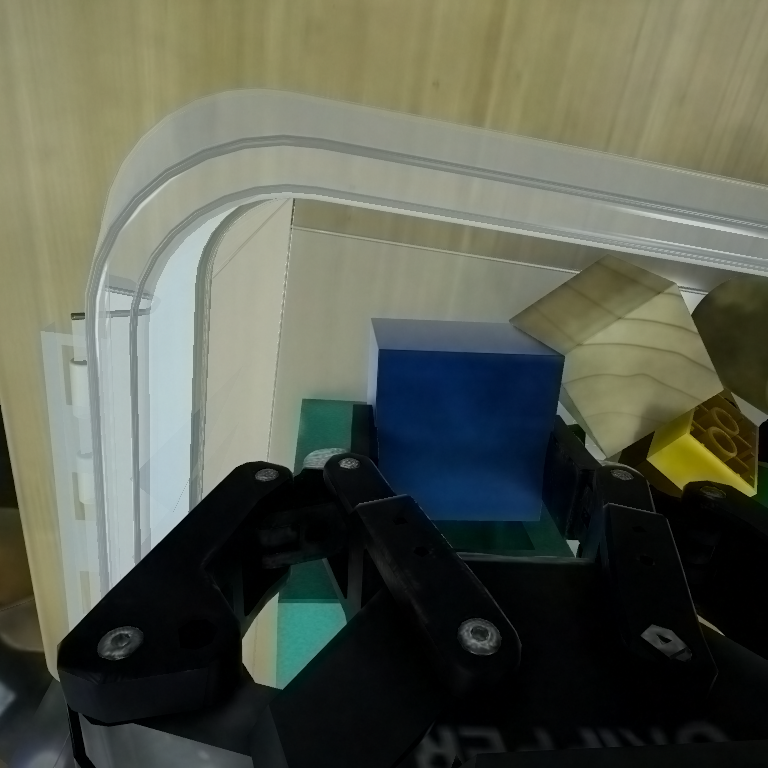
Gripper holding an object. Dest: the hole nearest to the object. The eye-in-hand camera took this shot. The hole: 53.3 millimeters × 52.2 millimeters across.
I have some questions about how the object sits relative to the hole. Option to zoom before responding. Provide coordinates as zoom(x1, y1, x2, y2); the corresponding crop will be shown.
zoom(280, 290, 610, 620)
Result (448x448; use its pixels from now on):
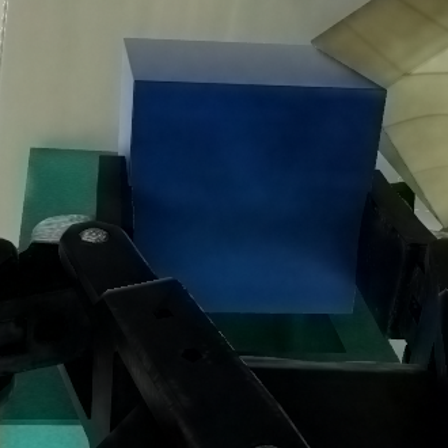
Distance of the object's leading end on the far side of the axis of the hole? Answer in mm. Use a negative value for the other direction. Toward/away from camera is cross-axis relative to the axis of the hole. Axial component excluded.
-0.3
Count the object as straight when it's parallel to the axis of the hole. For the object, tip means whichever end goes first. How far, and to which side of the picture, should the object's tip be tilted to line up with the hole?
4° to the left
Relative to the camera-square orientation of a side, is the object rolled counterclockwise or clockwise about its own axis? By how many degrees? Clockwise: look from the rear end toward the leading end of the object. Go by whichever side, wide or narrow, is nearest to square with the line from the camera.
12 deg counterclockwise
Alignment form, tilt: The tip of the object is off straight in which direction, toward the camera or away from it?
The tip is off straight by 7° toward the camera.
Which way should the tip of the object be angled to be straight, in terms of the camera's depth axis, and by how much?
Away from the camera, 7°
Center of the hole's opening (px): (214, 279)
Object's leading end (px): (219, 260)
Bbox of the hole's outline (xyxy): [107, 221, 347, 353]
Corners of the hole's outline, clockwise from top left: (107, 221), (286, 228), (347, 353), (117, 348)
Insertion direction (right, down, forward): [-0.10, 0.90, 0.42]
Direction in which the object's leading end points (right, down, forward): [-0.05, 0.96, 0.29]
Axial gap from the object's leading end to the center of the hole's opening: 6.6 mm
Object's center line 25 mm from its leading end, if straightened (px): (234, 174)
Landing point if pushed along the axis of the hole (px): (215, 280)
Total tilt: 9 deg
